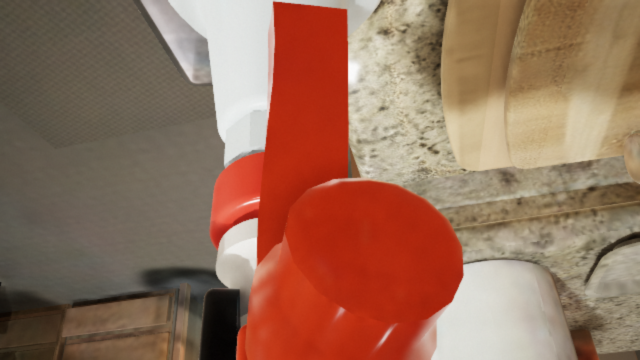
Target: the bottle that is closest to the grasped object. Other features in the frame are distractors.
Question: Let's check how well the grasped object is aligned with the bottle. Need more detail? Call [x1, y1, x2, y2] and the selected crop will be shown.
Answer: [90, 20, 430, 360]
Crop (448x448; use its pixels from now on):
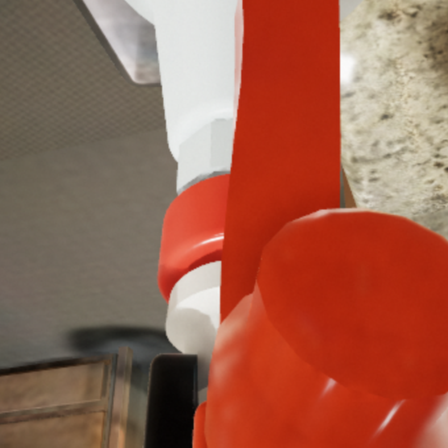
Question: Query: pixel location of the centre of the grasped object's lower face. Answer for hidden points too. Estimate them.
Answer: [245, 231]
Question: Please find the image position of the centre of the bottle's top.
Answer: [243, 202]
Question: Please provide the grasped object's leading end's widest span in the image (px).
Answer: 162
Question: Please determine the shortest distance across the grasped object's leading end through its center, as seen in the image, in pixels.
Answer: 108
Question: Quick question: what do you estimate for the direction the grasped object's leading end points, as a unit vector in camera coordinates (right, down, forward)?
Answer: [-0.06, -0.73, 0.69]
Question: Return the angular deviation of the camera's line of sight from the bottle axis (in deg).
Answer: 57
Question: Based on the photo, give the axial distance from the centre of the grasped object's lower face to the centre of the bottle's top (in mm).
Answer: 5.2
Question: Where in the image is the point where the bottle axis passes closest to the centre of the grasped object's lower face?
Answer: [243, 224]
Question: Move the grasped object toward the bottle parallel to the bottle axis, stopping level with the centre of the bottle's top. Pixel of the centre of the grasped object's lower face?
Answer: [245, 209]
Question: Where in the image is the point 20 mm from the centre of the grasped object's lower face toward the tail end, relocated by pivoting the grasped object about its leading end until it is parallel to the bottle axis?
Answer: [245, 322]
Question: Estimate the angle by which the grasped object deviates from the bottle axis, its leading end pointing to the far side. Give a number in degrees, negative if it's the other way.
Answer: 11
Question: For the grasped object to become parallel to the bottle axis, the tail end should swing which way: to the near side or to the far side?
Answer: far side
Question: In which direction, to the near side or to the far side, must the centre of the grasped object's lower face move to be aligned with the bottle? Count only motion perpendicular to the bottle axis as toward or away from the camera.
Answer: near side
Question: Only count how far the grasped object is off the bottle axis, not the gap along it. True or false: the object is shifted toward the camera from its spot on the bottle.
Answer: False
